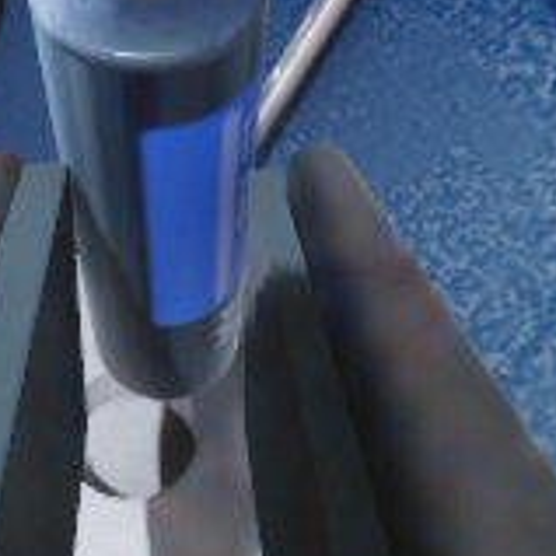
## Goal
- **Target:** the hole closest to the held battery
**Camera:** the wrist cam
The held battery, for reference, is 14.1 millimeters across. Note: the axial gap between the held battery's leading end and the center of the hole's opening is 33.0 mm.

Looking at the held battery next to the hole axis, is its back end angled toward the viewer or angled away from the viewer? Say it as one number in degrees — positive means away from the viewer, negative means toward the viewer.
4

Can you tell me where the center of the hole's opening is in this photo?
[129, 432]

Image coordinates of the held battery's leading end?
[166, 336]

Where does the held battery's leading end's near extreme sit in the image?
[175, 402]

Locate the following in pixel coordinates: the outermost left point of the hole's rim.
[62, 441]

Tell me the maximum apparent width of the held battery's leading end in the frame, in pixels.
143

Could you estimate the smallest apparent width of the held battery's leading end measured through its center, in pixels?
128

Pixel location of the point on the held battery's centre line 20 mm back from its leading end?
[160, 229]

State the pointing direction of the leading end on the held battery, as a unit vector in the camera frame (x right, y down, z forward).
[0.02, 0.40, 0.92]

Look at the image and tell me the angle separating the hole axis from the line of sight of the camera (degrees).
17

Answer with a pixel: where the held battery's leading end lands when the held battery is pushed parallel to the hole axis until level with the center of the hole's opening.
[172, 432]

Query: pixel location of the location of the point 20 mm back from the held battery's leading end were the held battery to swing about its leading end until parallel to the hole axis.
[160, 245]
